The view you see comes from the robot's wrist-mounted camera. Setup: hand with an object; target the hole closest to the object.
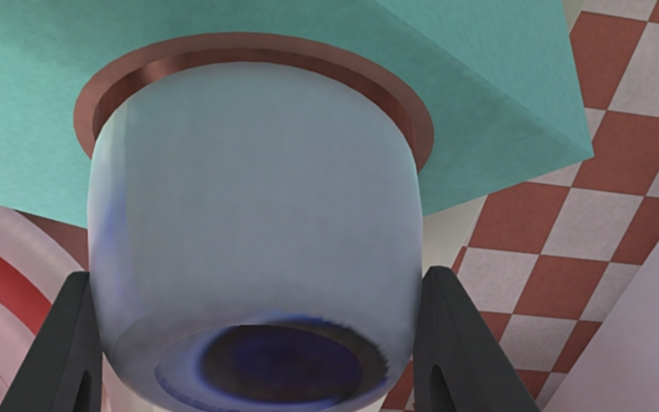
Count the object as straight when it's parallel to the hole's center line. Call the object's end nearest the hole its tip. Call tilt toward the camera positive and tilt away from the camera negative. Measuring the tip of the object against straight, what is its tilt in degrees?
-16.0°
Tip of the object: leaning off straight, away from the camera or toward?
Away
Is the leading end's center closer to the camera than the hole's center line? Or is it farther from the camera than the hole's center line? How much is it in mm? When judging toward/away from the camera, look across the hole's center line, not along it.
closer, 0.7 mm
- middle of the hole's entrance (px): [254, 158]
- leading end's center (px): [255, 199]
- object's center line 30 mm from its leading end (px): [257, 334]
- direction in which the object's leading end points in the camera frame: [-0.02, -0.79, 0.61]
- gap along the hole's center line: 9.4 mm
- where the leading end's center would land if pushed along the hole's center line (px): [255, 156]
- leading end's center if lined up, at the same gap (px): [254, 200]
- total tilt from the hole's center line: 16.1 deg
